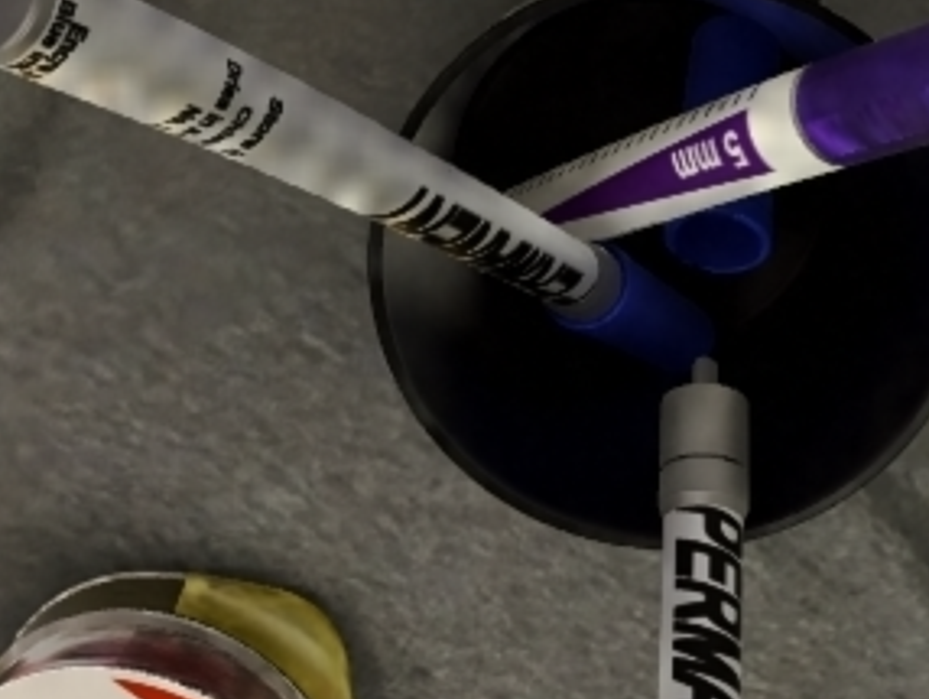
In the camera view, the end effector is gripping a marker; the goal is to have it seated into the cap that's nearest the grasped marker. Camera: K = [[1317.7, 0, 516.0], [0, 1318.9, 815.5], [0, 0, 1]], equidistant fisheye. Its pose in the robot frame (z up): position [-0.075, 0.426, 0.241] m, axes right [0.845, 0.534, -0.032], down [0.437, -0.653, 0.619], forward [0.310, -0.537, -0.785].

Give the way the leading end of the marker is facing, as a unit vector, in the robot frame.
[-0.33, 0.58, -0.74]
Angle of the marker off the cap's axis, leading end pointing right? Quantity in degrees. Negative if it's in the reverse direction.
-4.9
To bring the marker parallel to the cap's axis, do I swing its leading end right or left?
right
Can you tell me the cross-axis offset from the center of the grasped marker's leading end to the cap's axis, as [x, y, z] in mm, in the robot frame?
[0.2, -0.1, -0.1]
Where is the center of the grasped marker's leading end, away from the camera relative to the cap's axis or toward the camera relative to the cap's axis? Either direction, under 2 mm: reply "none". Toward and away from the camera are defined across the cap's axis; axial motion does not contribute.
none
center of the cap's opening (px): [717, 242]
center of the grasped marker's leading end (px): [705, 358]
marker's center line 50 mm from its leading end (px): [700, 678]
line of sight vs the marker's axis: 60.0 degrees
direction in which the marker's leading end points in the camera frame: [0.06, -0.98, 0.17]
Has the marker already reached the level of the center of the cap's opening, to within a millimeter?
no
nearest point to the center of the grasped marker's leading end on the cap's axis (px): [705, 359]
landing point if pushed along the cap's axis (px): [717, 242]
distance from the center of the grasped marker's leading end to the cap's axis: 0.2 mm
